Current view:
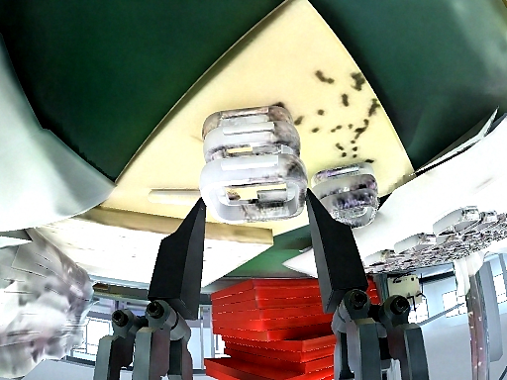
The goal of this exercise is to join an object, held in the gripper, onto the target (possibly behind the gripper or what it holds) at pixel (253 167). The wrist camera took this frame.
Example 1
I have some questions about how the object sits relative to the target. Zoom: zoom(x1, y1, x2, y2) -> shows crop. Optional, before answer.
zoom(140, 50, 350, 260)
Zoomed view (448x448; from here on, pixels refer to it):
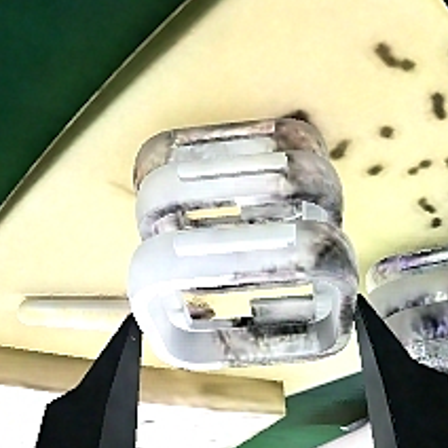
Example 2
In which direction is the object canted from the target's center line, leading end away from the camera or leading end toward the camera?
away
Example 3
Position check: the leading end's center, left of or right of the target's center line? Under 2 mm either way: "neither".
neither
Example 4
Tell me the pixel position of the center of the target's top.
(243, 250)
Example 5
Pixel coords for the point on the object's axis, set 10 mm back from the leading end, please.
(247, 321)
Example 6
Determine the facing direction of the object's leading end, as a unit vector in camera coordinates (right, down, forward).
[-0.03, -0.84, 0.54]
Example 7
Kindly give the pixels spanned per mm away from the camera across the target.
2.3
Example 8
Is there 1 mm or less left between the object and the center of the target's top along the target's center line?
no
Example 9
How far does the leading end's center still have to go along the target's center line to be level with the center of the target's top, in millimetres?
10 mm
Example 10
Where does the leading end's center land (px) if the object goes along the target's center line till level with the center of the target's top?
(243, 247)
